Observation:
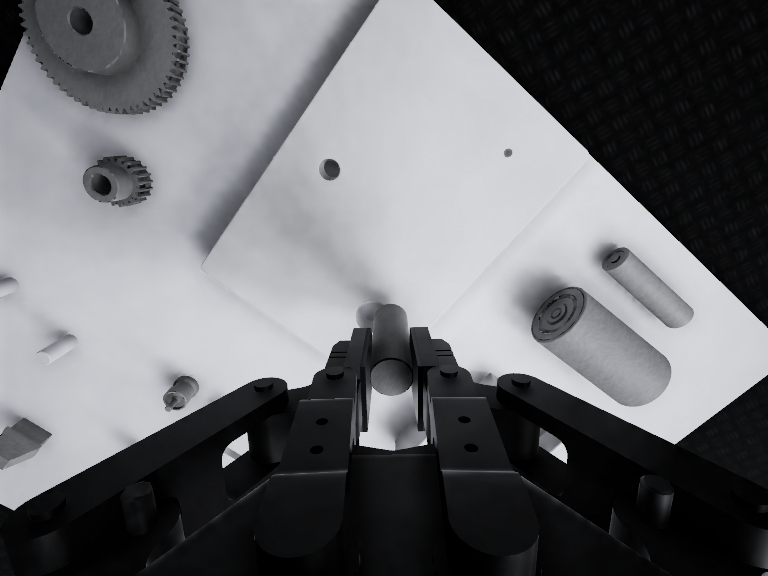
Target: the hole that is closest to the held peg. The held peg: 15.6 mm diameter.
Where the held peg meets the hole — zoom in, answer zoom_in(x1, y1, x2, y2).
zoom_in(330, 260, 450, 380)
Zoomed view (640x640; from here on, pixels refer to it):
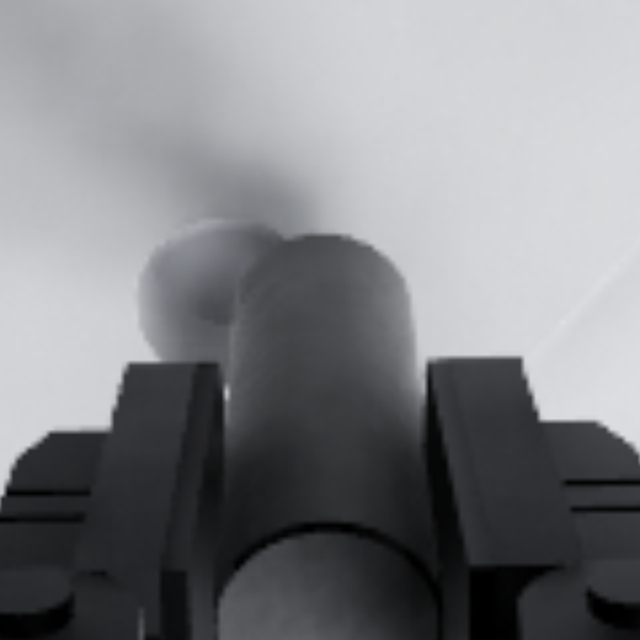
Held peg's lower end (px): [323, 313]
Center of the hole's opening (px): [227, 305]
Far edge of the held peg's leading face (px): [317, 394]
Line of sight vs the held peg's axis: 25°
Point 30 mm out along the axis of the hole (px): [210, 462]
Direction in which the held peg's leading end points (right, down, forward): [0.01, -0.35, 0.94]
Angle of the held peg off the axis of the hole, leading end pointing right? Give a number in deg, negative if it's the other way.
0
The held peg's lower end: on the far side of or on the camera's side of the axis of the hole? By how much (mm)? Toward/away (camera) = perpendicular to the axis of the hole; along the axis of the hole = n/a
4 mm to the camera's side
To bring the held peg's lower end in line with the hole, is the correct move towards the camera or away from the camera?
Away
